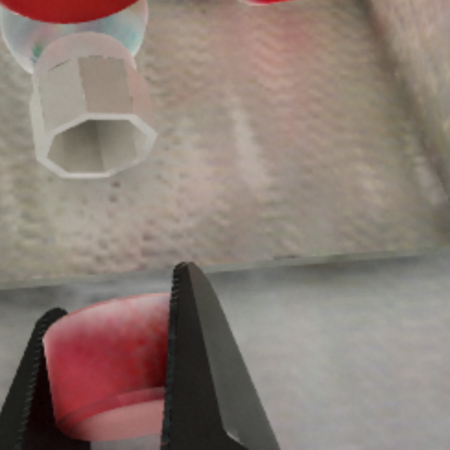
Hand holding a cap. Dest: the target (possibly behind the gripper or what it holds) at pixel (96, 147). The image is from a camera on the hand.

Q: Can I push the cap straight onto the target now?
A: Not yet. Swing the cap's tail end 6 deg toward the viewer, pivoting on its leading end. Shift the cap 7 mm toward the viewer. Then slide it straight on.
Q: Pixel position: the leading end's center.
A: [126, 322]
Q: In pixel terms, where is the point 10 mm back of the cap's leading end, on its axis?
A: [140, 396]
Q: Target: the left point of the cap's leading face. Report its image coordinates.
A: [43, 337]
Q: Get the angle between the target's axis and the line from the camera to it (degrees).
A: 58
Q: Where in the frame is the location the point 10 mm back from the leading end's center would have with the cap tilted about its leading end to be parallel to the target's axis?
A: [138, 394]
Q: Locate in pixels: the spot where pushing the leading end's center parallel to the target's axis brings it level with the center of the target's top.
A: [99, 170]
